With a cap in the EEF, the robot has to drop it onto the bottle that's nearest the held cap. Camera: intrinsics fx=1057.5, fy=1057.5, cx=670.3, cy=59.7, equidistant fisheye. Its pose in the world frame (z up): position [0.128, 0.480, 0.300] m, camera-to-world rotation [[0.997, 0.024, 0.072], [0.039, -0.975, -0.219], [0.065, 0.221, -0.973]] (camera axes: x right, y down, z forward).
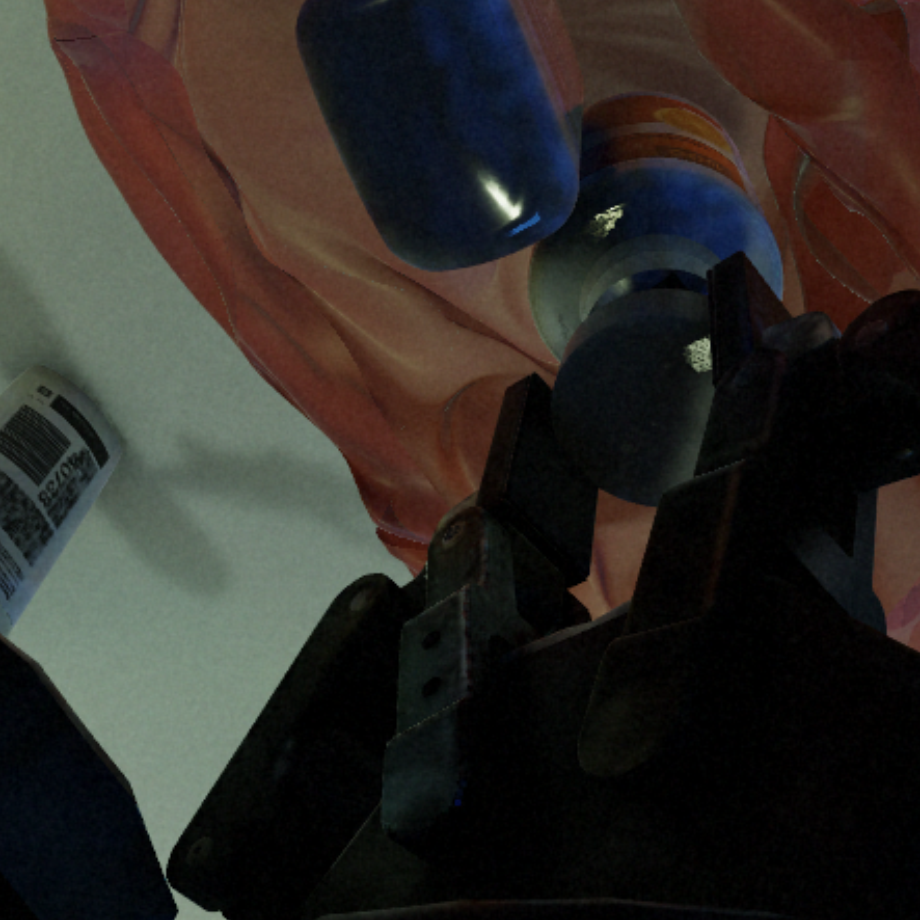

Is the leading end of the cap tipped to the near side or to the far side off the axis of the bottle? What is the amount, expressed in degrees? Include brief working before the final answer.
If it were straight, the cap would be seen about 31° from end-on
It's seen about 30° from end-on
Its rear end leans 31 - 30 = 1° to the near side, so its leading end points to the far side
So: Far side, 1 degree

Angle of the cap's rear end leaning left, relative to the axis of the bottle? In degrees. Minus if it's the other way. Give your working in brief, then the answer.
Leading end at (667,386)
10 mm back along its center line: (664,415)
If it were straight, that would be at (671,415)
The difference has a component of 6.4 px left
At about 5.82 px/mm, that's 6.4 / 5.82 = 1.1 mm
Its rear end leans asin(1.1 / 10) = 6° that way, so its leading end points right
So: 6

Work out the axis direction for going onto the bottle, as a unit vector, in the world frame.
[0.00, 0.00, -1.00]

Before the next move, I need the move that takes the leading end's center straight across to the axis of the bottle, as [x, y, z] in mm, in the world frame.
[0.2, -0.1, 0.0]

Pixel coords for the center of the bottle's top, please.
(662,340)

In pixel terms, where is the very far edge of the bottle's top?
(670,407)

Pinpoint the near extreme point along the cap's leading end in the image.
(655,289)

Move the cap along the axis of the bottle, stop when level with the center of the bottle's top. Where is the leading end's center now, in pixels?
(661,339)
